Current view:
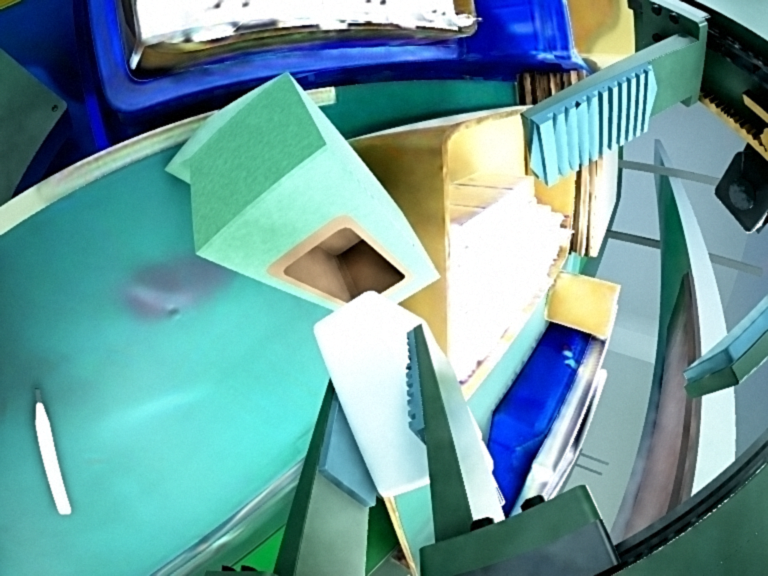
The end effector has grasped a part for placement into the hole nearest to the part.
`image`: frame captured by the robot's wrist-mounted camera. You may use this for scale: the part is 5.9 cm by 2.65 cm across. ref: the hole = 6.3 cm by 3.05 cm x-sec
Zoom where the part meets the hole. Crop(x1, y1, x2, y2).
crop(200, 150, 470, 420)
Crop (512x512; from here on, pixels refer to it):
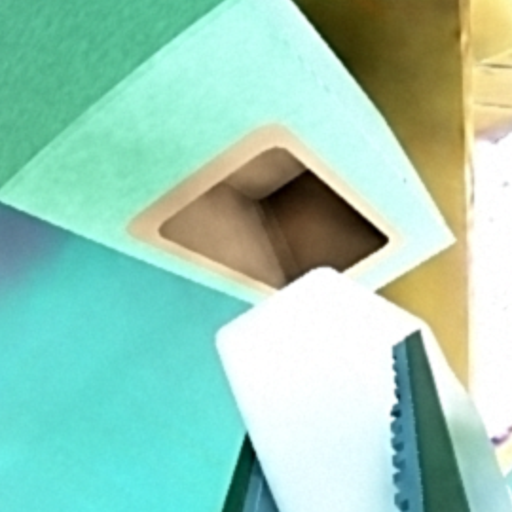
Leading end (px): [332, 323]
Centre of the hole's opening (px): [290, 237]
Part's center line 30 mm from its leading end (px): [390, 450]
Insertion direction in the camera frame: [-0.40, -0.82, 0.41]
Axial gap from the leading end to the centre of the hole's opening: 21.9 mm
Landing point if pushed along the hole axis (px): [295, 241]
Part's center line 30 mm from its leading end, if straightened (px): [391, 450]
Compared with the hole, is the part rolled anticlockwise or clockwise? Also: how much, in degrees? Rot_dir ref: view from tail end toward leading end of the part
Anticlockwise, 1°
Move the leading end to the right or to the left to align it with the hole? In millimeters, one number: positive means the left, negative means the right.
0.6
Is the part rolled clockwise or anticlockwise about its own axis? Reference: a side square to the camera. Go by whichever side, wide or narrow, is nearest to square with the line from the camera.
Anticlockwise
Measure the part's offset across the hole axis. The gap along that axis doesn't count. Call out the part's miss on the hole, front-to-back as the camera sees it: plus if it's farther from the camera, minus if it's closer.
+2.9 mm
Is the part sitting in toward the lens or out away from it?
out
